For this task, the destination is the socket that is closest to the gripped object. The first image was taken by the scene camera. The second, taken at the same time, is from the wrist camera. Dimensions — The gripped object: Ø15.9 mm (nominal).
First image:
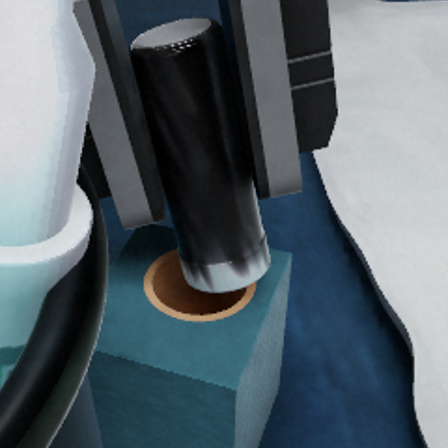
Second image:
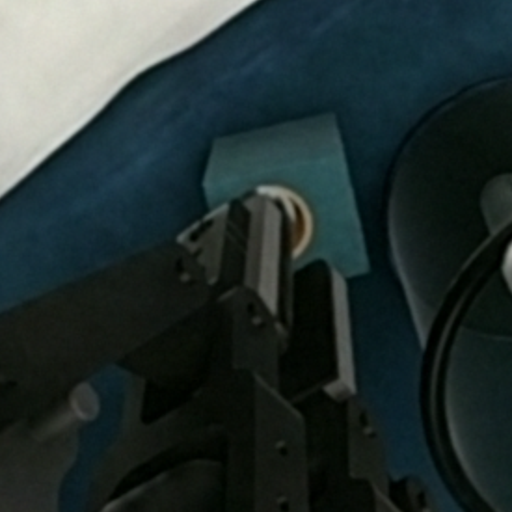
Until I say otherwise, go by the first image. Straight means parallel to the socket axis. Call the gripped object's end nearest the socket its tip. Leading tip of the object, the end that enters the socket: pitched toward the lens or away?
Toward the lens
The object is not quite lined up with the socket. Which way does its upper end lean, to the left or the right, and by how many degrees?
To the left, 11°
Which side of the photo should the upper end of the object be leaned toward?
The right.
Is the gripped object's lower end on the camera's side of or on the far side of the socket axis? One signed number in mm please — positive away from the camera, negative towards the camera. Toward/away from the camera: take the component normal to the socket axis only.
-1
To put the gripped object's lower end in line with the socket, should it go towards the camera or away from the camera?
away
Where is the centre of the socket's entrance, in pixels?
(199, 281)
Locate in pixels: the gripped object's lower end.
(226, 267)
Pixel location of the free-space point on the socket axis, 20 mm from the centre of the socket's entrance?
(198, 196)
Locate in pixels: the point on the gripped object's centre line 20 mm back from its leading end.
(205, 172)
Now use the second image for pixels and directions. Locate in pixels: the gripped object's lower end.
(262, 214)
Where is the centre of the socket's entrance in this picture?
(269, 226)
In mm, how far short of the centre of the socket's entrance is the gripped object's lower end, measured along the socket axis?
5 mm
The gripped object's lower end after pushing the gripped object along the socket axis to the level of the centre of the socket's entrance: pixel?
(263, 207)
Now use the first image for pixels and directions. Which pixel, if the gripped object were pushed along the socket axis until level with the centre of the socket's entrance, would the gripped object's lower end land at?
(226, 286)
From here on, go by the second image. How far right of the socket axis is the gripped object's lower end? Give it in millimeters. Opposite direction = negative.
-2
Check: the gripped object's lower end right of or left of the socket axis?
left
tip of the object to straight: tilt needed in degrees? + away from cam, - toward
+14°
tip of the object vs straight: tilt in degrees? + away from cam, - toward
-14°
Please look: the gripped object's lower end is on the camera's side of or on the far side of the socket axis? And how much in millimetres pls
5 mm to the camera's side
